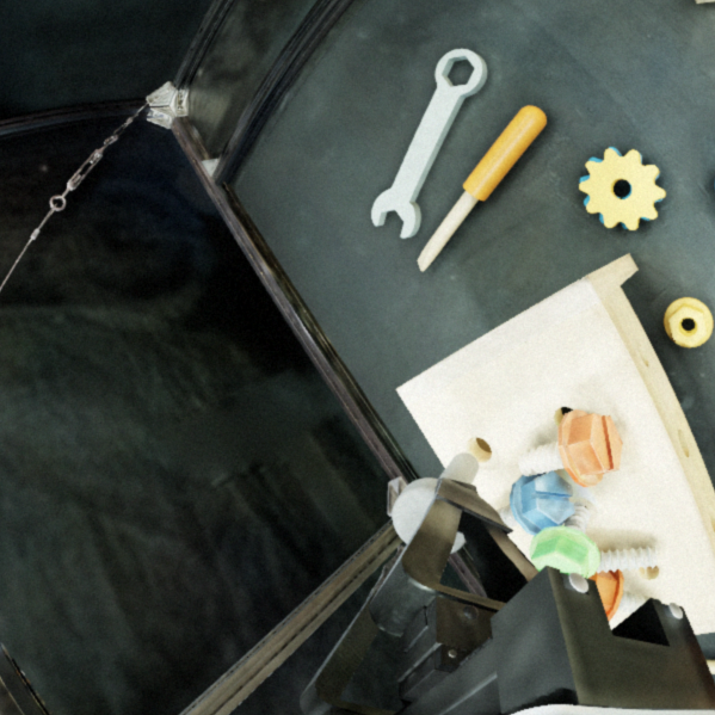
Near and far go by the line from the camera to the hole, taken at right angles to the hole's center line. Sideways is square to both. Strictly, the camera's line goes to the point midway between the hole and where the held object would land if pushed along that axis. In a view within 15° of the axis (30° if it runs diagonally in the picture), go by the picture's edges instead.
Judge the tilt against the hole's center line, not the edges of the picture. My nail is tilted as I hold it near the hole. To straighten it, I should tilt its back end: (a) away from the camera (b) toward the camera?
a
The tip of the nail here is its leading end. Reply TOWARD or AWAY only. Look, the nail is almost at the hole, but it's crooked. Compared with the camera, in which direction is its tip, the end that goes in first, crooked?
AWAY
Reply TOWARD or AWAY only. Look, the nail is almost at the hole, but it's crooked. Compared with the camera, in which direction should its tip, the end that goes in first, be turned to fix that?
TOWARD
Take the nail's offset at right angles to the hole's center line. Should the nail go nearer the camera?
No
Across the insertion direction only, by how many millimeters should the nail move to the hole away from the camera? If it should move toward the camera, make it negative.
+4 mm
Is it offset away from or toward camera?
Toward
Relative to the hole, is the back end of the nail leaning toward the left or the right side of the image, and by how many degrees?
Toward the right side, 6.4 degrees
